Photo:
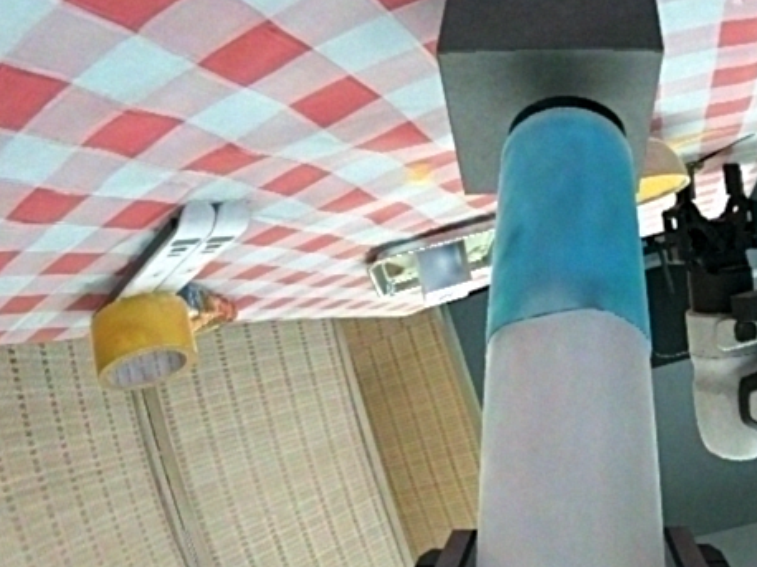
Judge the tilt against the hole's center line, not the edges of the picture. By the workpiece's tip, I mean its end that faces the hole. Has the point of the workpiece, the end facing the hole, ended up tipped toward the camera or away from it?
Away from it
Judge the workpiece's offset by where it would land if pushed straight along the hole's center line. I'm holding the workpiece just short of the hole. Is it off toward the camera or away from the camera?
It's off toward the camera.
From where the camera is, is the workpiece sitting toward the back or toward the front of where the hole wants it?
front
